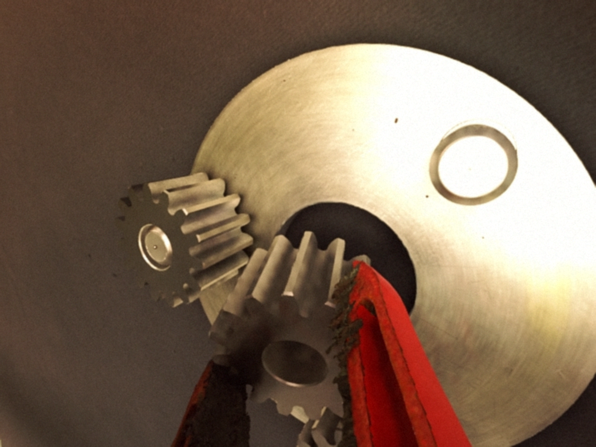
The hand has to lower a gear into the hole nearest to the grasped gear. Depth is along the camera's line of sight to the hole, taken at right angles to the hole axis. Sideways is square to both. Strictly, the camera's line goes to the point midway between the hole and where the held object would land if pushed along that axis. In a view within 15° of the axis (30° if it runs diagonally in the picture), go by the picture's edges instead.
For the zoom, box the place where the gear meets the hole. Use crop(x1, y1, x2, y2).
crop(130, 107, 470, 447)
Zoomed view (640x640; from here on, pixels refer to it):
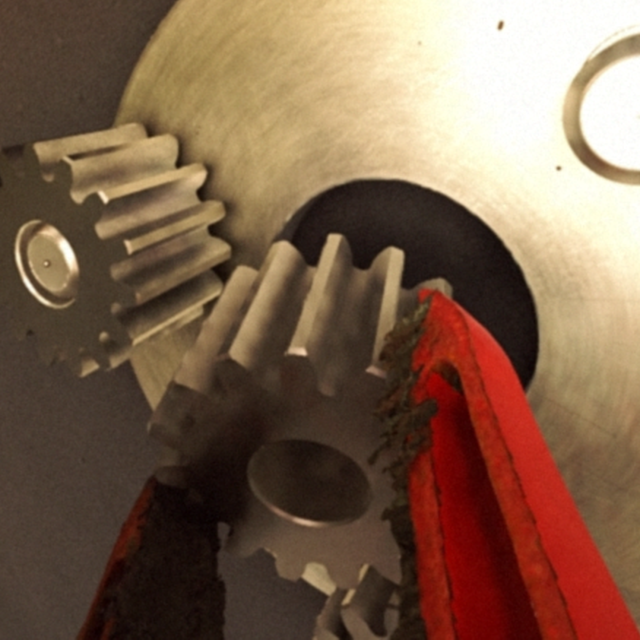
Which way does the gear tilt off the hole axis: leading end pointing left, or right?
left
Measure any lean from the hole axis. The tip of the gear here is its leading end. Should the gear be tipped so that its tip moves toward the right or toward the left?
Its tip should move toward the right.
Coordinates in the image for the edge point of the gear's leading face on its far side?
(274, 419)
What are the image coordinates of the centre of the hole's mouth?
(386, 321)
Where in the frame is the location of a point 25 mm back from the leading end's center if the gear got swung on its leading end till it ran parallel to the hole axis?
(252, 437)
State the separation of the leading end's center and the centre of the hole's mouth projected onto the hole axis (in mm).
13 mm
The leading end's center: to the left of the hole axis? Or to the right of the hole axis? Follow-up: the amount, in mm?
left, 2 mm
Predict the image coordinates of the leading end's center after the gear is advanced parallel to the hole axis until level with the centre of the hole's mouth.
(375, 316)
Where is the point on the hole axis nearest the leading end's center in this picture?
(354, 355)
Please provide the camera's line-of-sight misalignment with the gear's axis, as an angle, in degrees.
42°
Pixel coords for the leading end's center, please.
(341, 349)
